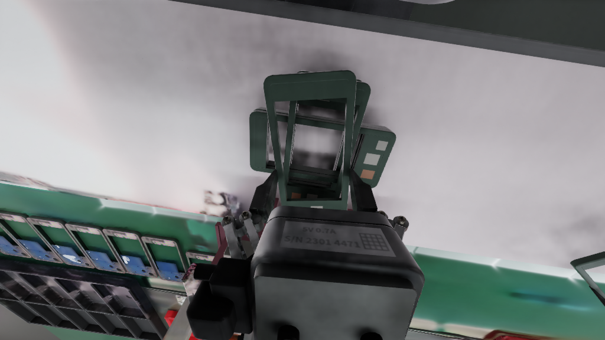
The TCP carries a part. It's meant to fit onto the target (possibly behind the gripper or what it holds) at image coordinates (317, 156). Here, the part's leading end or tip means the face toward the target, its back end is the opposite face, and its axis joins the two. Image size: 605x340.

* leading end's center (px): (312,160)
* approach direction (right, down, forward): [0.08, -0.50, 0.86]
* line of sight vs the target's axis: 26°
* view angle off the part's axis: 27°
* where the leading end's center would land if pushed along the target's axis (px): (312,152)
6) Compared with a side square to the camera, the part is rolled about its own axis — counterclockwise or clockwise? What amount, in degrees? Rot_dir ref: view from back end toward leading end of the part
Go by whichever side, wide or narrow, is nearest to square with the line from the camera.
3° counterclockwise
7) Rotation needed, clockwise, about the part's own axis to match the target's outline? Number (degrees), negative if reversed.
11
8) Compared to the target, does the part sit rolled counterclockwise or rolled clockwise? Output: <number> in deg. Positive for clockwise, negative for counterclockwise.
-11
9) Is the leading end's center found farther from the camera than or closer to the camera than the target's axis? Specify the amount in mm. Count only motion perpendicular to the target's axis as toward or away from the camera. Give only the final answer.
4.9 mm closer
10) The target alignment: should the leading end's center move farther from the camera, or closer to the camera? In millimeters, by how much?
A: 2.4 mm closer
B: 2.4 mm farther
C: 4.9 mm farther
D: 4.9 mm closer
C
